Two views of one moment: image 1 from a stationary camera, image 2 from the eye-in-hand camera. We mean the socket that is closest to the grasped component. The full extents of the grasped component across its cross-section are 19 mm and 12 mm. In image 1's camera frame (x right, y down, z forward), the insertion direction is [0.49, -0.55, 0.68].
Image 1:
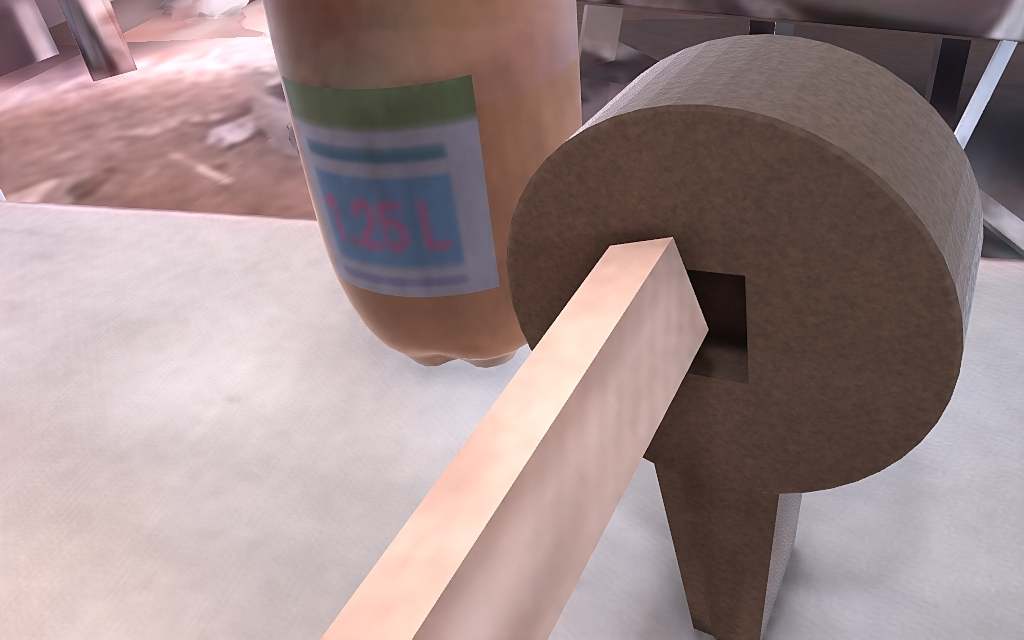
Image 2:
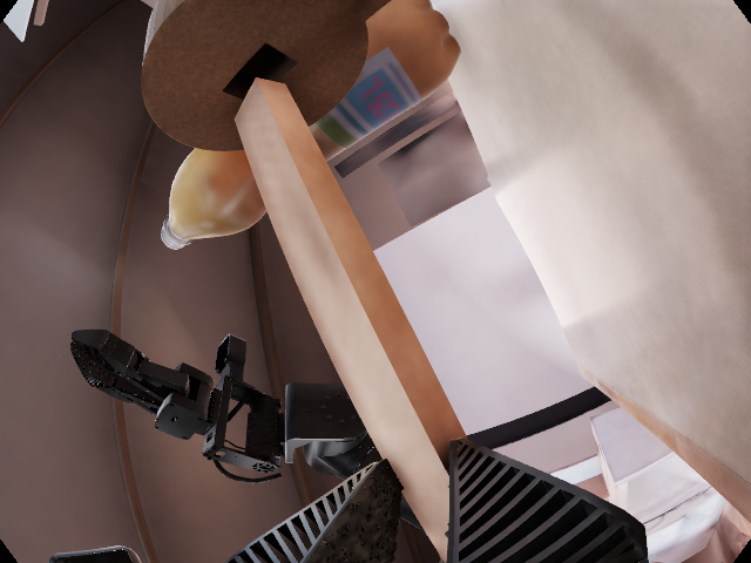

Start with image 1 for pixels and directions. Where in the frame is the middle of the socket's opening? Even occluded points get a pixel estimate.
[702, 326]

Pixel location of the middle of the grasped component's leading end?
[659, 287]

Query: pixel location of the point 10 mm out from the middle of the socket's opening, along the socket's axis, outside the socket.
[682, 359]

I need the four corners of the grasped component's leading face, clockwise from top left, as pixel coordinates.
[609, 245], [672, 237], [708, 329], [647, 333]

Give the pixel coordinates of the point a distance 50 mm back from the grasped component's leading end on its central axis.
[524, 504]

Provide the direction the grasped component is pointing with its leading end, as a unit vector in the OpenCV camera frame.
[0.48, -0.60, 0.65]

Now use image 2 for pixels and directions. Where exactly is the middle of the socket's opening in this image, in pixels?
[259, 75]

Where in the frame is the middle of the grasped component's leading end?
[259, 101]

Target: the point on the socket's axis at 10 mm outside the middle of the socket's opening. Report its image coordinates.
[265, 92]

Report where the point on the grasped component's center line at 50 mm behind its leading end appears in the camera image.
[306, 208]

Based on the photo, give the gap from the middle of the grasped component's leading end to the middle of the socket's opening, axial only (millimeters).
1.9 mm

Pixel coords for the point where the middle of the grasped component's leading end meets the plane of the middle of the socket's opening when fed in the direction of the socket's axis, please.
[257, 98]

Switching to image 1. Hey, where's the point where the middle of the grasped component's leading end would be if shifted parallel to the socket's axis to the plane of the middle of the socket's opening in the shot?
[663, 282]

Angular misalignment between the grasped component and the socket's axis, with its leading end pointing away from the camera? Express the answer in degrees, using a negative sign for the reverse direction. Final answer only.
-3

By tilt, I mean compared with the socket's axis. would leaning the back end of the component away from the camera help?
no

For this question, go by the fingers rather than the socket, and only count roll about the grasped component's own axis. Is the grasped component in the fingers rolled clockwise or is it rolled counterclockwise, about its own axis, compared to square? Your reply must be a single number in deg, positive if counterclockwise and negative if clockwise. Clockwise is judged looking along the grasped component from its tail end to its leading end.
20

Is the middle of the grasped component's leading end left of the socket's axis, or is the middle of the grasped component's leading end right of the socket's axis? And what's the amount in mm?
Left, 9.7 mm

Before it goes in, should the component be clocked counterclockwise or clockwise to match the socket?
clockwise

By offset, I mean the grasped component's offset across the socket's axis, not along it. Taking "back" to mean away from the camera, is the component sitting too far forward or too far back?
too far forward

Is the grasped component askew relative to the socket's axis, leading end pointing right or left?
Left

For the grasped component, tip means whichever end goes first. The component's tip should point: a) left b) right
b

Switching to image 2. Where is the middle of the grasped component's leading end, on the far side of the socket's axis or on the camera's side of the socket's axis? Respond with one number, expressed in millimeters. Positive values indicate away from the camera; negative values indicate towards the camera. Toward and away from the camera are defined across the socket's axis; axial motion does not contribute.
10.0
